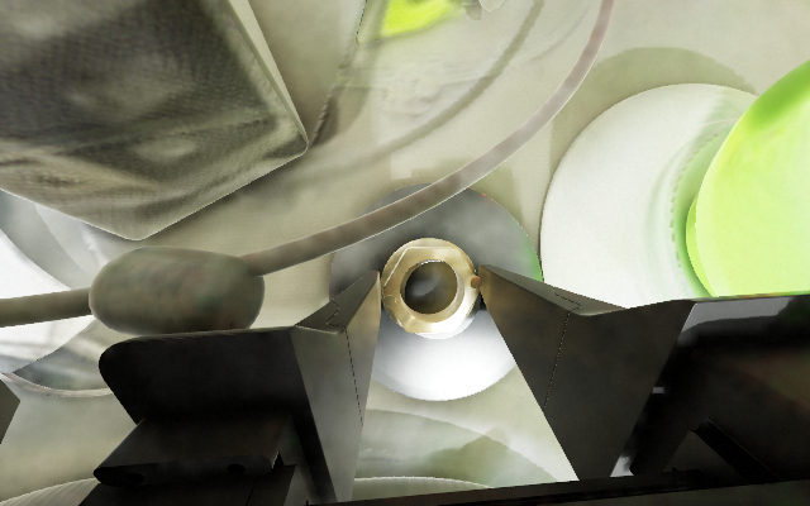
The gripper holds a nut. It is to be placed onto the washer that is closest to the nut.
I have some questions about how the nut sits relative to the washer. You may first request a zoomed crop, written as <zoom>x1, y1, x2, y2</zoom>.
<zoom>320, 170, 520, 370</zoom>
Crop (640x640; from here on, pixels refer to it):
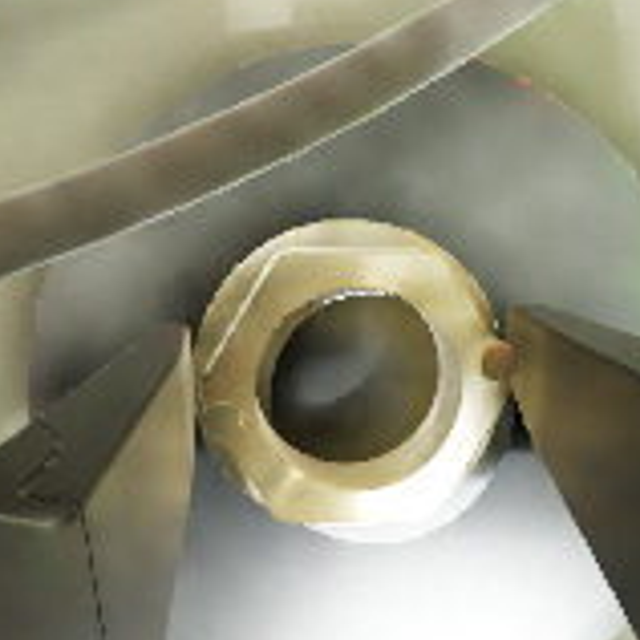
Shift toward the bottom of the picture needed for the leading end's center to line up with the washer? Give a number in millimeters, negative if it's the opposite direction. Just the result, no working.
+4
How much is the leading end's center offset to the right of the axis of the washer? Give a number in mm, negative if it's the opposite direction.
-5
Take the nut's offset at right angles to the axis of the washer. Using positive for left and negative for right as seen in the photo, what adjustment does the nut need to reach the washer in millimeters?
-5 mm
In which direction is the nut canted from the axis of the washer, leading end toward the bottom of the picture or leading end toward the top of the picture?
up
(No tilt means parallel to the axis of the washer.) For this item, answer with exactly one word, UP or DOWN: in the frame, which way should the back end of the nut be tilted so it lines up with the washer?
UP
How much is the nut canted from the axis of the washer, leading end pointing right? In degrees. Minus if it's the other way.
0
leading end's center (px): [346, 371]
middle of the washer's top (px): [374, 397]
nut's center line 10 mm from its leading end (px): [357, 388]
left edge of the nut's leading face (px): [193, 372]
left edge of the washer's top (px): [229, 398]
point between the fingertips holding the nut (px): [335, 350]
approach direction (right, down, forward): [-0.05, 0.08, 1.00]
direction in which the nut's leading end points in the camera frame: [-0.05, -0.09, 0.99]
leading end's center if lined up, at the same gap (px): [380, 400]
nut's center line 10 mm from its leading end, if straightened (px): [356, 375]
